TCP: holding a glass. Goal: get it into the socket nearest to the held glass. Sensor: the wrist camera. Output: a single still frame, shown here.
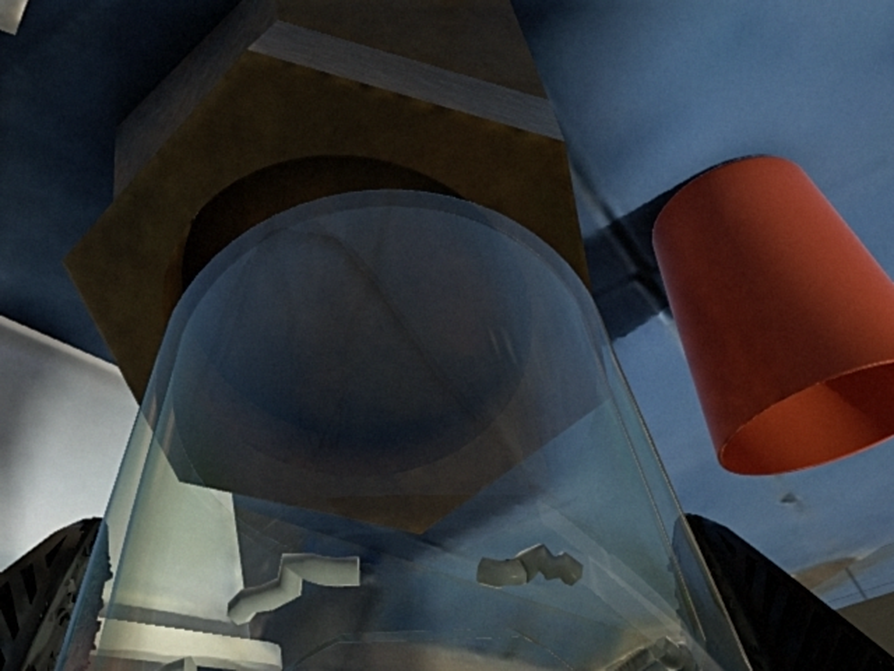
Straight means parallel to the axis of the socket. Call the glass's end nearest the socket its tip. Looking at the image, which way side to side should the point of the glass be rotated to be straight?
Right

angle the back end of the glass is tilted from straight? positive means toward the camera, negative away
+3°

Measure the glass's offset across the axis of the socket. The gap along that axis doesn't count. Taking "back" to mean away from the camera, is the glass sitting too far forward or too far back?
too far forward

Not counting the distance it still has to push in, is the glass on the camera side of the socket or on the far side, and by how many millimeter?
On the camera side, 11.9 mm.

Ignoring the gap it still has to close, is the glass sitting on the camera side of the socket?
Yes

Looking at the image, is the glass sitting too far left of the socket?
No

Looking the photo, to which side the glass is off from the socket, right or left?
Right

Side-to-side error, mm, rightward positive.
9.8 mm
